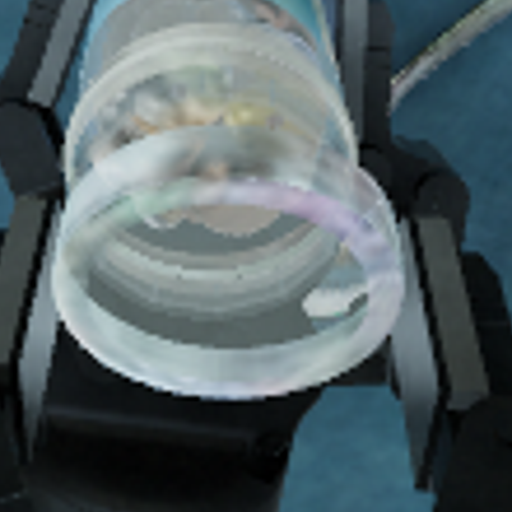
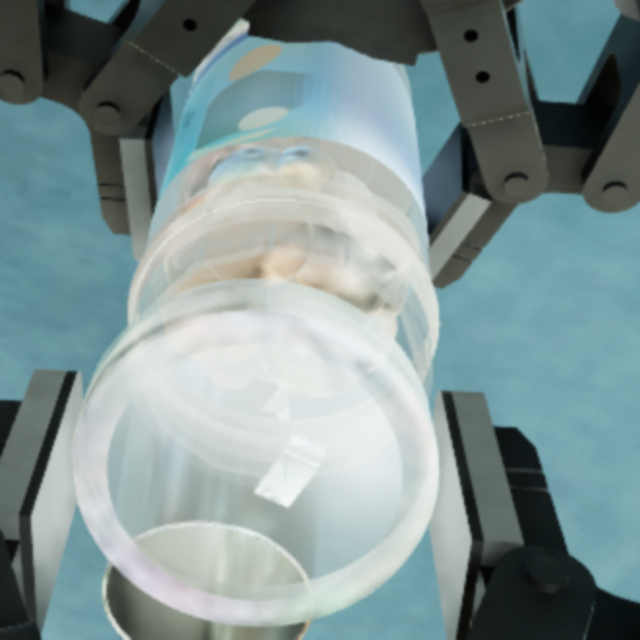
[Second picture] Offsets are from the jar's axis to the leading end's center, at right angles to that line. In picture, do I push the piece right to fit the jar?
Yes
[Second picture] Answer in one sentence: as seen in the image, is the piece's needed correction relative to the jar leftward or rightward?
Its needed correction is rightward.
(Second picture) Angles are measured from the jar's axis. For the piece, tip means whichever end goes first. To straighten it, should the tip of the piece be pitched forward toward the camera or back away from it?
The tip should be pitched forward toward the camera.
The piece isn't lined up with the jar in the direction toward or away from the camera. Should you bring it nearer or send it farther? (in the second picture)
Nearer
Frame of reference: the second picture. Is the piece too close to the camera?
No.
